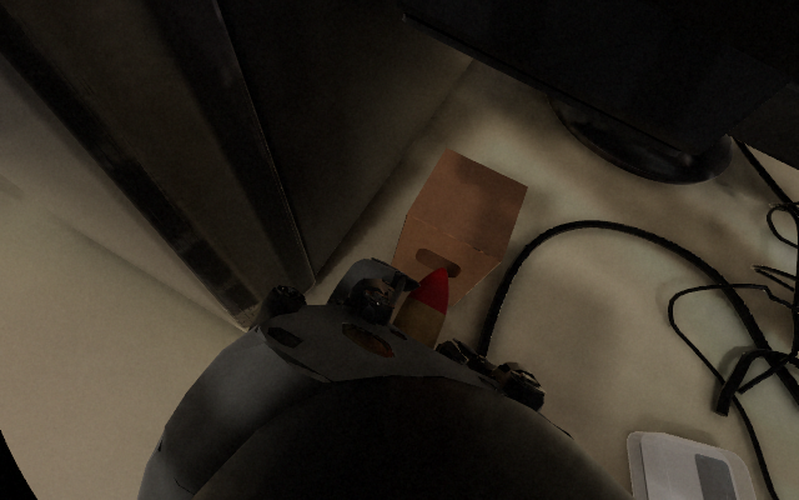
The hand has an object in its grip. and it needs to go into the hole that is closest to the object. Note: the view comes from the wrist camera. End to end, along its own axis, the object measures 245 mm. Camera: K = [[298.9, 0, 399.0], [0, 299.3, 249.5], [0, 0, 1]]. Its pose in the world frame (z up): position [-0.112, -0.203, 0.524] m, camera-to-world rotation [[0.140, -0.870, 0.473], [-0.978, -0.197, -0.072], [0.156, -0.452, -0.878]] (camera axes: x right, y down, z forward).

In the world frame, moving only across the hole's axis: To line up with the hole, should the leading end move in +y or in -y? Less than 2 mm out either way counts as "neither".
+y
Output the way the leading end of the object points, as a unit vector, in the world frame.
[0.95, -0.30, 0.11]
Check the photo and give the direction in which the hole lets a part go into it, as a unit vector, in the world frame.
[0.95, -0.31, 0.00]
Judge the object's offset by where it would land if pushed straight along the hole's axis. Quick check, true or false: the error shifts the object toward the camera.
True
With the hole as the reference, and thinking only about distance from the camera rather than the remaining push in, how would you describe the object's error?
Closer to the camera than the target
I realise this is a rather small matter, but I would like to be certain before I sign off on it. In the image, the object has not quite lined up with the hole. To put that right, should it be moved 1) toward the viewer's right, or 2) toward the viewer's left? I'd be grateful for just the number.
2
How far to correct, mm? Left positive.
4 mm
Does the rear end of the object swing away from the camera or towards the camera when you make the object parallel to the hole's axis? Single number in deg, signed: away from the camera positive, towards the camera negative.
-6.3
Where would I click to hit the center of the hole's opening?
(437, 263)
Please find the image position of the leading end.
(443, 268)
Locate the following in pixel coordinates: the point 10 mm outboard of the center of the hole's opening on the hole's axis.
(431, 276)
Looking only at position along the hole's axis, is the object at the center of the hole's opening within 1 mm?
no
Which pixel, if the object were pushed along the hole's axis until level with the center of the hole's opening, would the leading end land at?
(449, 254)
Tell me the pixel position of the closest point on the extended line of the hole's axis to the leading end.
(431, 276)
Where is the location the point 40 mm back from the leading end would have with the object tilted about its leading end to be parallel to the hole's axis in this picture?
(414, 332)
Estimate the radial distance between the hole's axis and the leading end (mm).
16 mm
